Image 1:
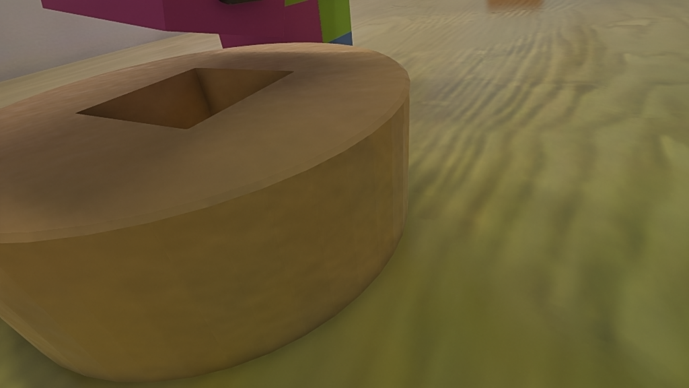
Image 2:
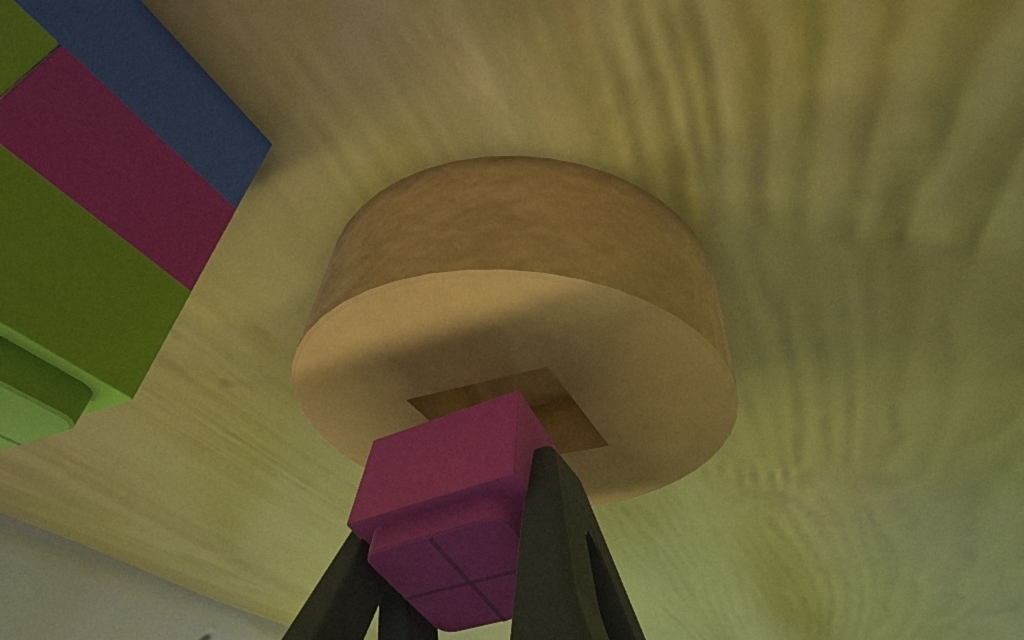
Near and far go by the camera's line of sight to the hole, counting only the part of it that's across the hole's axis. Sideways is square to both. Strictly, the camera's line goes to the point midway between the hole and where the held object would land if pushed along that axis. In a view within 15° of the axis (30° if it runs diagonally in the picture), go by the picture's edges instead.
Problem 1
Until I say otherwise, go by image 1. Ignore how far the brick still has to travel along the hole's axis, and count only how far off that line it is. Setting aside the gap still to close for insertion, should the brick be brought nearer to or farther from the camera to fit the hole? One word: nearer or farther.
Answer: nearer
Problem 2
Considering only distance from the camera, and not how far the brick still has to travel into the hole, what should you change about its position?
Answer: Move it closer to the camera
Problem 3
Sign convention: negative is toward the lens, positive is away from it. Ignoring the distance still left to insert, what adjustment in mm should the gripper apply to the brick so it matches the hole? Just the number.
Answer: -5.1
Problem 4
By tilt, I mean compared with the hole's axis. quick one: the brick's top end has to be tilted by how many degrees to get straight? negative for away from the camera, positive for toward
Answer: +2°
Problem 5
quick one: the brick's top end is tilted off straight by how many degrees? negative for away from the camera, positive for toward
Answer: -2°
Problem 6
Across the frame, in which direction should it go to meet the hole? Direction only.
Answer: left
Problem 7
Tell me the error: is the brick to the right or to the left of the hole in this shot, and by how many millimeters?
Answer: To the right, 1.6 millimeters
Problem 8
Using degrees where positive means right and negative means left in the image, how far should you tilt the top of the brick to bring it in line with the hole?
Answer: -15°
